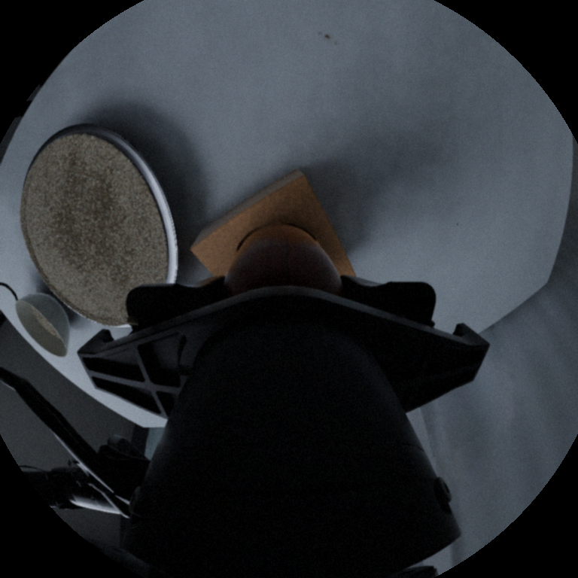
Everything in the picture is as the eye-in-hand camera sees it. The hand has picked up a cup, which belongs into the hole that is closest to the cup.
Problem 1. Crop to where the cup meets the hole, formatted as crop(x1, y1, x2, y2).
crop(180, 140, 350, 310)
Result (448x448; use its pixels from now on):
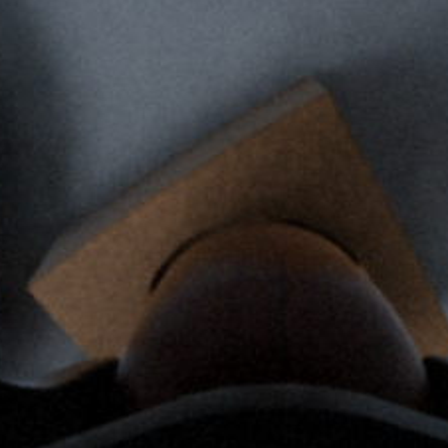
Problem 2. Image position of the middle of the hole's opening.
(260, 329)
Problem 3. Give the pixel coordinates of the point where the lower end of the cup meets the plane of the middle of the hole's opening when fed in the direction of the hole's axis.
(260, 306)
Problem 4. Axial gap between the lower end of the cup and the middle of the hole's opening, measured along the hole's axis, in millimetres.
8.4 mm
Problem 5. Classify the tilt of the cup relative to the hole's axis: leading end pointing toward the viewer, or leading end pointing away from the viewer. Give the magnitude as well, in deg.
Toward, 3 degrees
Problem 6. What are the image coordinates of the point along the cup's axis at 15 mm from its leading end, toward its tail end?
(264, 350)
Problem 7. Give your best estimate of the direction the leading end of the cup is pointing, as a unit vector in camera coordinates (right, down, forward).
[-0.08, -0.64, 0.76]
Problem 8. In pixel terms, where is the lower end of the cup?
(262, 320)
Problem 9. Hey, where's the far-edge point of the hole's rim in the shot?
(271, 420)
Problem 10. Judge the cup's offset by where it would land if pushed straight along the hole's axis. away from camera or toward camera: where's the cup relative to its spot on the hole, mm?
toward camera, 8.0 mm
